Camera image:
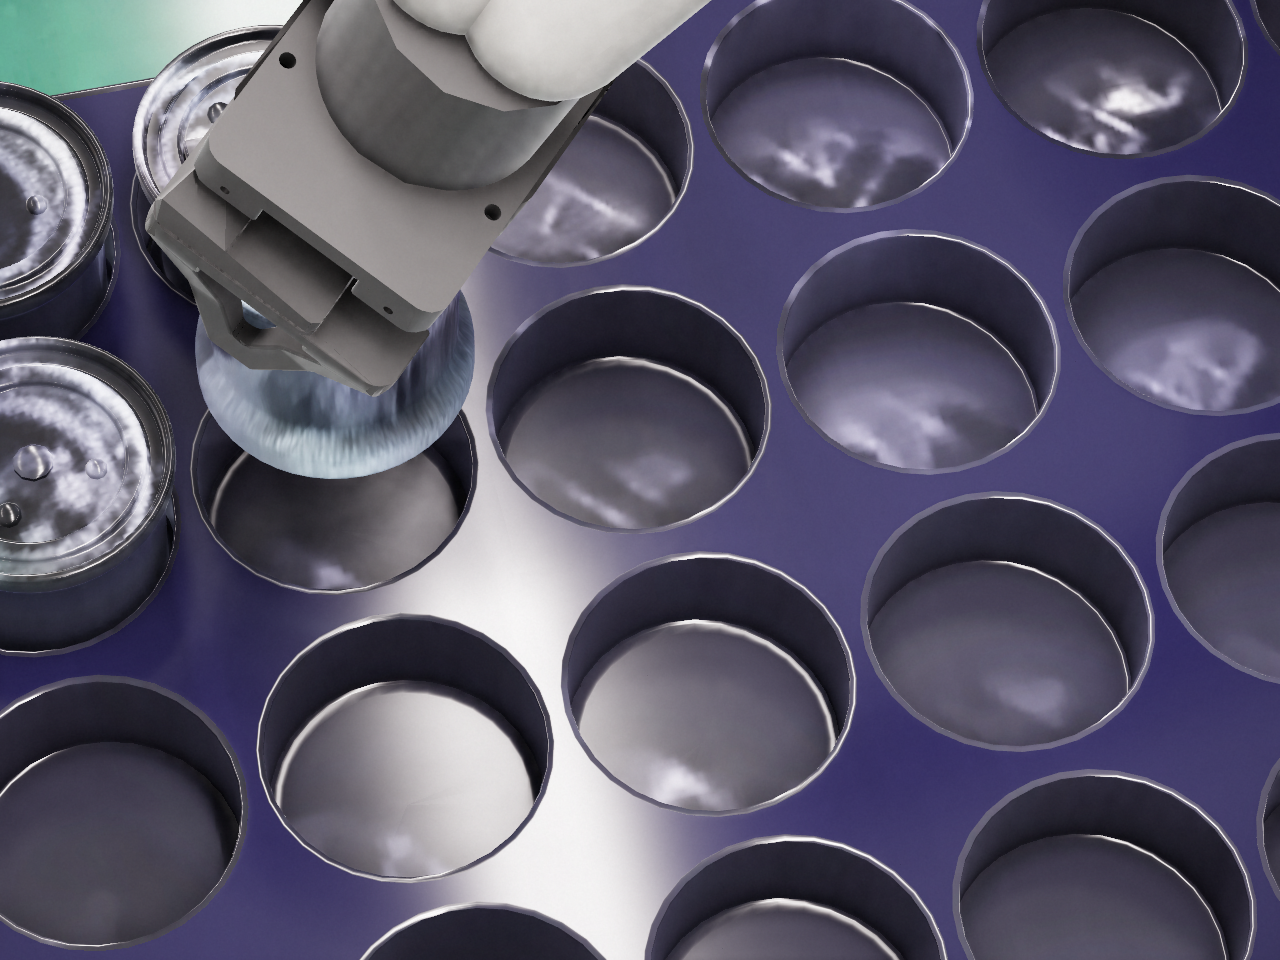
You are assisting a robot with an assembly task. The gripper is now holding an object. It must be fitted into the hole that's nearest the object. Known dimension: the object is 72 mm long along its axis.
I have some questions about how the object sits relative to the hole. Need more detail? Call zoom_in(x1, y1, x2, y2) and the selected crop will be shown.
zoom_in(80, 220, 610, 750)
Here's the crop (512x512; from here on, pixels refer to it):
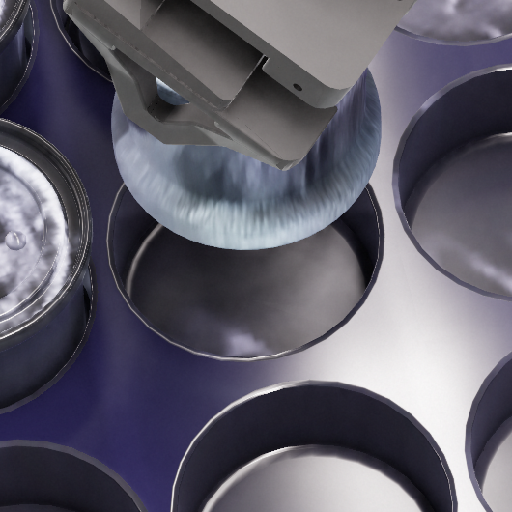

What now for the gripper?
Shift the object 1.4 mm left and 9.1 mm towards the camera. Then slide it straight in.
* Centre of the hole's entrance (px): (246, 237)
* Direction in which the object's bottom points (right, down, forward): [-0.03, 0.50, 0.86]
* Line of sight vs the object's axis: 31.6°
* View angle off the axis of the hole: 30.2°
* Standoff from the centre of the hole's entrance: 37.4 mm
